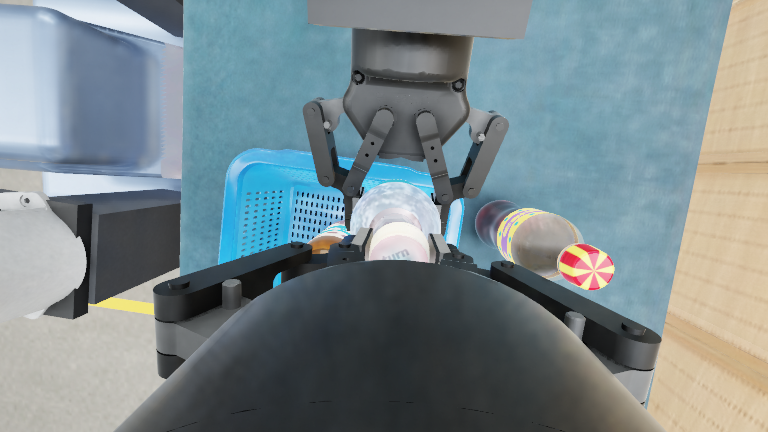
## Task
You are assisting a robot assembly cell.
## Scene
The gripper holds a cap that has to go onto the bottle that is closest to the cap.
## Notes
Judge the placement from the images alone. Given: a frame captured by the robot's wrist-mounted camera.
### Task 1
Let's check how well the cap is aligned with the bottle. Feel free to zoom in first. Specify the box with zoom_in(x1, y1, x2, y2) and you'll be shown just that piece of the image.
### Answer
zoom_in(350, 170, 450, 270)
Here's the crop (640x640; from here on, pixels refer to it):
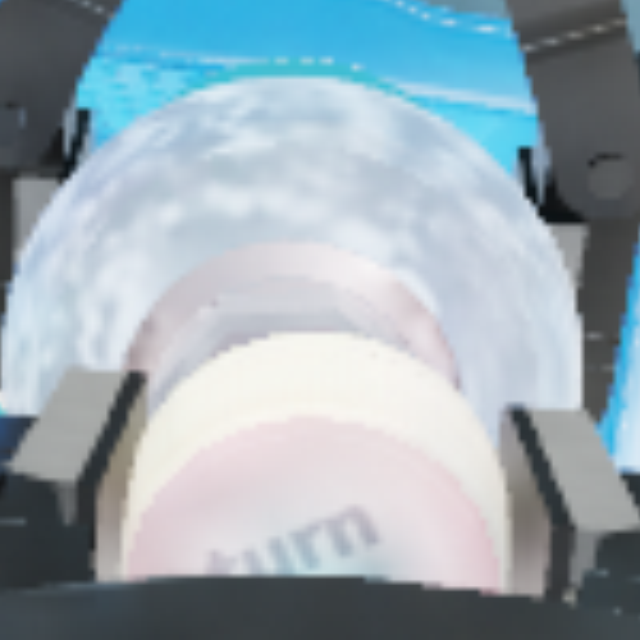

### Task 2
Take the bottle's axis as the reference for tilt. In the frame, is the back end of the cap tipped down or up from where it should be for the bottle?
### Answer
down

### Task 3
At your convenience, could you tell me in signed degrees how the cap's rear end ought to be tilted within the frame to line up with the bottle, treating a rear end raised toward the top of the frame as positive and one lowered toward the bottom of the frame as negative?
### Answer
+9°
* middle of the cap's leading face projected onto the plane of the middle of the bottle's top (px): (315, 498)
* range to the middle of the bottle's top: 18.3 cm
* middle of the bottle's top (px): (288, 451)
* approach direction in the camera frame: [0.03, -0.13, 0.99]
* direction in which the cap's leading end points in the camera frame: [0.06, -0.28, 0.96]
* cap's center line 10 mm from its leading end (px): (313, 560)

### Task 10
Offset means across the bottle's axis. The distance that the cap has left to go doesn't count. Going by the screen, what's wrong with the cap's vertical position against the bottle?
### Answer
It's low

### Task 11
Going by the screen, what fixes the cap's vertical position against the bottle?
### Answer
Bring it higher

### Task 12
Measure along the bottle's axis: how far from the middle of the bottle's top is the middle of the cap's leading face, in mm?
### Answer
Hard to tell when looking along the axis: roughly 0 to 9 mm. A look from the side would settle it.
